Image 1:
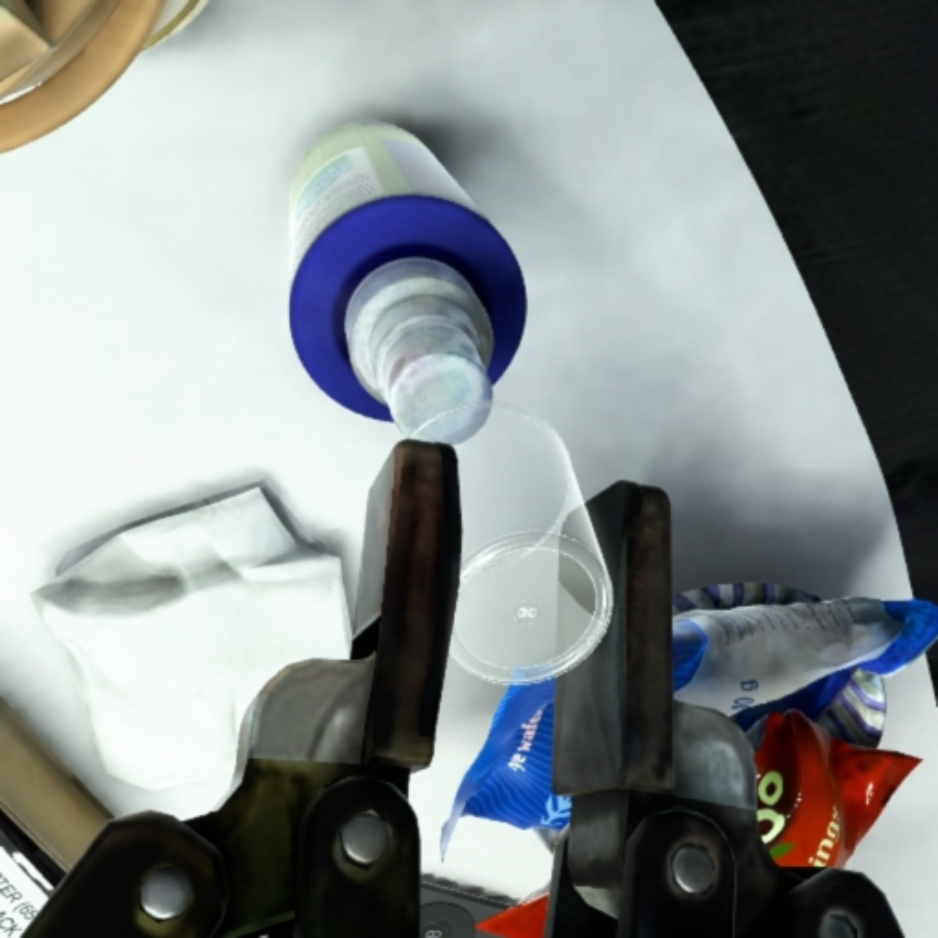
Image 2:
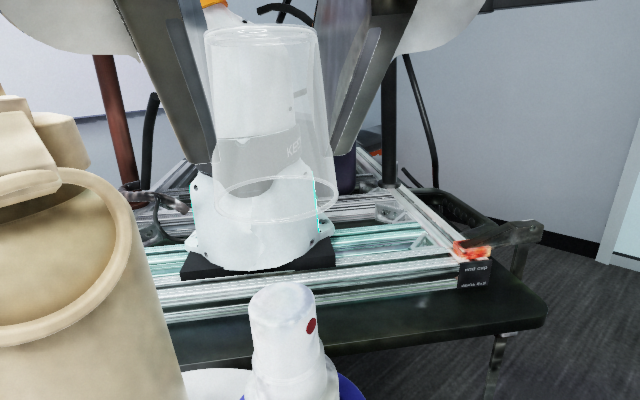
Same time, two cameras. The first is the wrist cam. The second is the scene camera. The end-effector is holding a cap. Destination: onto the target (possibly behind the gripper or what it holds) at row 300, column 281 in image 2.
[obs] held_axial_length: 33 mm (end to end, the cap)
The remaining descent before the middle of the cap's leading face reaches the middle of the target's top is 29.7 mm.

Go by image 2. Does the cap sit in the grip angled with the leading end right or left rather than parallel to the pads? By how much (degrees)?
0°
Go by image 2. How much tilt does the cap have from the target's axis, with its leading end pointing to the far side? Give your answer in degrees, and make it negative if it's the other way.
1
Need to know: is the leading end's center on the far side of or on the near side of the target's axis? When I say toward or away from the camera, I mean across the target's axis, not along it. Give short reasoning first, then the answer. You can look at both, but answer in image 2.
Image 2: leading end at [277, 197], target at [281, 300]
Image 1: leading end at [479, 488], target at [442, 402]
Let g be the gap along the axis, d the offset away from image 2's camera, and s the offset to the right in image 2
s ≈ 1.8 mm
In image 2 it looks 22.2 mm out along the axis: 0.78 g + 0.63 d - 0.01 s = 22.2
In image 1 it looks 13.4 mm out along the axis: 0.38 g - 0.73 d + 0.57 s = 13.4
Solving: g = 29.7 mm, d = -1.5 mm
=> near side
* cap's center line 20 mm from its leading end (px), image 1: [506, 557]
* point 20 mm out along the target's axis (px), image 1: [460, 449]
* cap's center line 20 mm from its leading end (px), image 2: [268, 105]
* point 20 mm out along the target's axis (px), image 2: [273, 233]
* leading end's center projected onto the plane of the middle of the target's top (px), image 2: [289, 303]
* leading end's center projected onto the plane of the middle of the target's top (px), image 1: [450, 413]
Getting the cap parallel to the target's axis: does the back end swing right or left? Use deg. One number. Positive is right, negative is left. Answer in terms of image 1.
0
